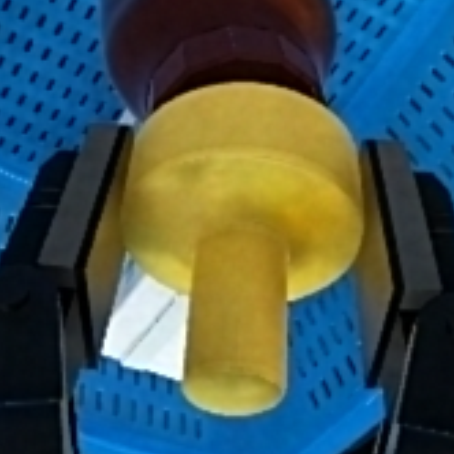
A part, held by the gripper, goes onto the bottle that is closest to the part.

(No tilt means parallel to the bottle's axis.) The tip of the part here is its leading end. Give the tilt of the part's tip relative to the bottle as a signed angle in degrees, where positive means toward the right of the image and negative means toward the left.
+10°

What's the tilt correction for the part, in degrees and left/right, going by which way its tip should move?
10° left

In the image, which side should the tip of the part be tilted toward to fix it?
Left

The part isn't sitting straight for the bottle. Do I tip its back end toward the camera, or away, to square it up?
Toward

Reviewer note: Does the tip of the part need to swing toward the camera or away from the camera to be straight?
The tip needs to swing 8° away from the camera.

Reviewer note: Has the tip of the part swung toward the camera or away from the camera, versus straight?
The tip has swung 8° toward the camera.

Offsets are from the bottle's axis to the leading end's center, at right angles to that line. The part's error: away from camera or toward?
Away from the camera.

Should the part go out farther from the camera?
No

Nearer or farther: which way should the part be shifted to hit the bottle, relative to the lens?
Nearer
